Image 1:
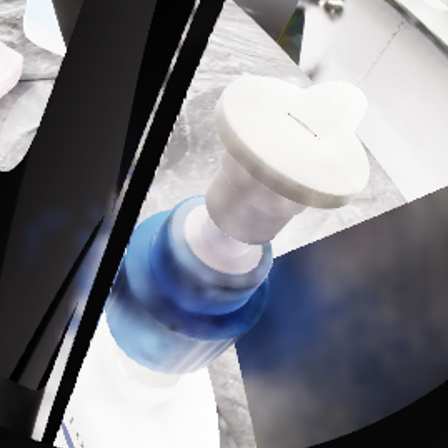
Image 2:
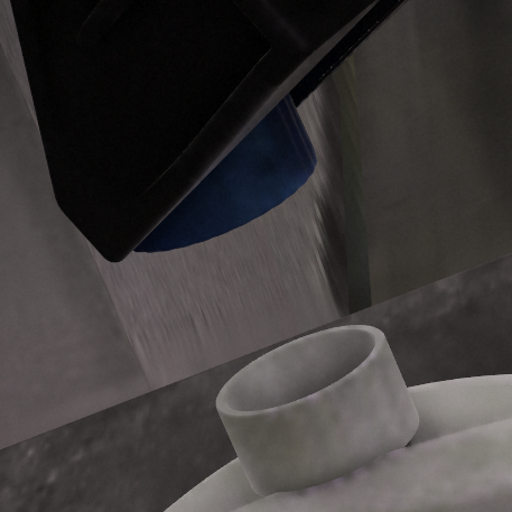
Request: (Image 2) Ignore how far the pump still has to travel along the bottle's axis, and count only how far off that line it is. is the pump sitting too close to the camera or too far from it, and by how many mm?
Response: too close to the camera, 7 mm
